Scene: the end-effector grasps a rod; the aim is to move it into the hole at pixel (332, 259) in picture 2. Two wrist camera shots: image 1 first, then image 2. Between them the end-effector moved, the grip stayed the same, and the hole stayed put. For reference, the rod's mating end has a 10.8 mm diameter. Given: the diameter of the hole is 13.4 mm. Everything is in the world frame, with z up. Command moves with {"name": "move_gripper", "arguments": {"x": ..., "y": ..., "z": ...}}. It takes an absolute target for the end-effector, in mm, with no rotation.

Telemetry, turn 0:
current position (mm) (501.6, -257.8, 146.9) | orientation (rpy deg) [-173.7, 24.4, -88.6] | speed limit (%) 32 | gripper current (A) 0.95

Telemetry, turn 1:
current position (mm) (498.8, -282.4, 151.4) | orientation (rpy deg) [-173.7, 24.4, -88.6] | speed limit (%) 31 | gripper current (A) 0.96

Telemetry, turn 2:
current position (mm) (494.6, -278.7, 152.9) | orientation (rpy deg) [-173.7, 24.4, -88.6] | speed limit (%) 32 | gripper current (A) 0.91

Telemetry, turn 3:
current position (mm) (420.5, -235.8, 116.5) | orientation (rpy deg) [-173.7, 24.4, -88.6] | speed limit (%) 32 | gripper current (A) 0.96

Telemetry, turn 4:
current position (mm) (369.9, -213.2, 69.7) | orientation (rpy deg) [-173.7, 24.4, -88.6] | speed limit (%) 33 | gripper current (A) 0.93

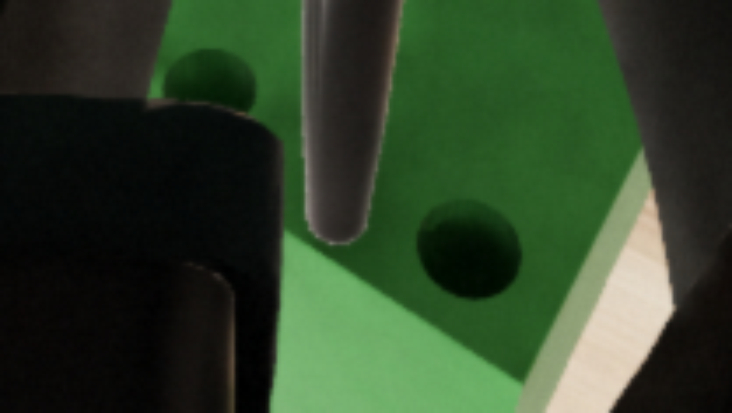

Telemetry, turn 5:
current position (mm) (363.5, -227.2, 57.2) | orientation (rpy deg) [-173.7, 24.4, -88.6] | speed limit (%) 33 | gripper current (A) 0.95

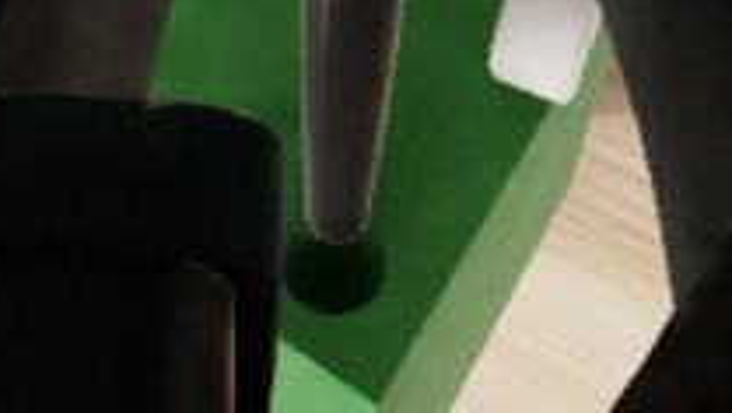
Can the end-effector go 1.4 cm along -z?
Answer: {"name": "move_gripper", "arguments": {"x": 363.5, "y": -227.2, "z": 43.2}}
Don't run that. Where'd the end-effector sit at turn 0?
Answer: (501.6, -257.8, 146.9)
